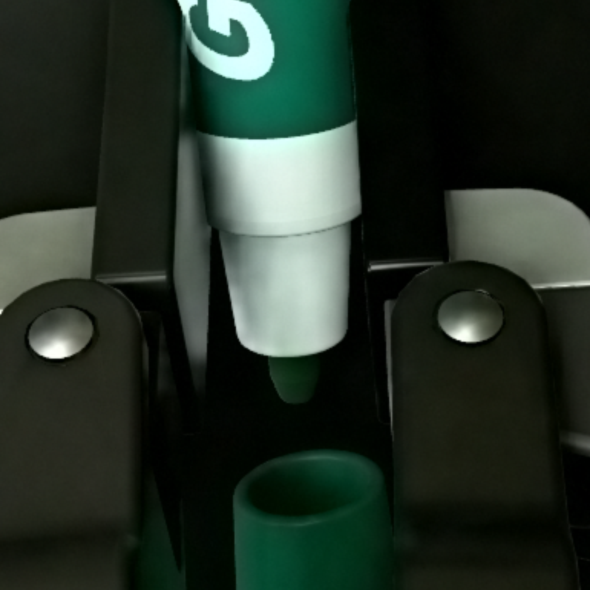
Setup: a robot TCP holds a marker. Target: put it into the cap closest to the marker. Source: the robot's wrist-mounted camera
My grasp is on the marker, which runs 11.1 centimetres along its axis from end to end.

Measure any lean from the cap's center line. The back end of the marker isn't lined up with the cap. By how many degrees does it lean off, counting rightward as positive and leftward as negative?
+4°
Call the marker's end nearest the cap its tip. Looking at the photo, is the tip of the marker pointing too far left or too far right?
It's pointing too far left.
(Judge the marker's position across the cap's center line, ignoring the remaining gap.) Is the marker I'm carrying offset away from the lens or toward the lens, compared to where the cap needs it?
It's offset toward the lens.
